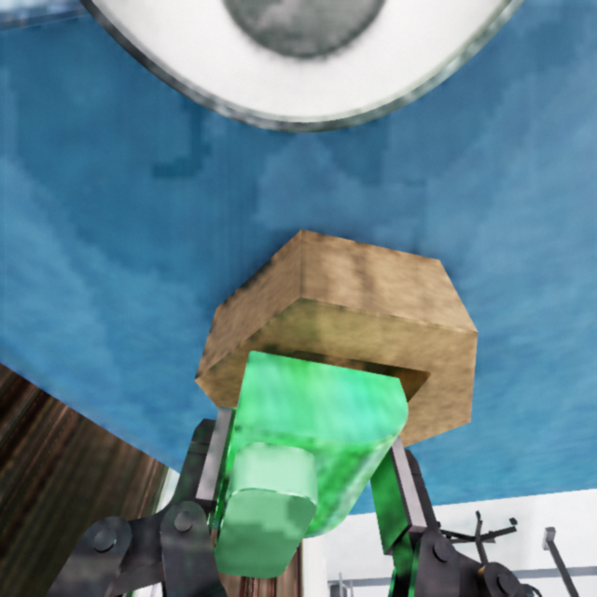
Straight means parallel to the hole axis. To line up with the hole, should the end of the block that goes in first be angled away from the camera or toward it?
toward

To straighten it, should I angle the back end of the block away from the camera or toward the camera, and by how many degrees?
Away from the camera, 9 degrees

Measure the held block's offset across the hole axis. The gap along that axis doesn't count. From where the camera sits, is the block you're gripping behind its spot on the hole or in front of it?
In front

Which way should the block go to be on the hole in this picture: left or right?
right

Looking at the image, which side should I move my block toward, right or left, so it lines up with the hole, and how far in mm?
Right, 16.5 mm
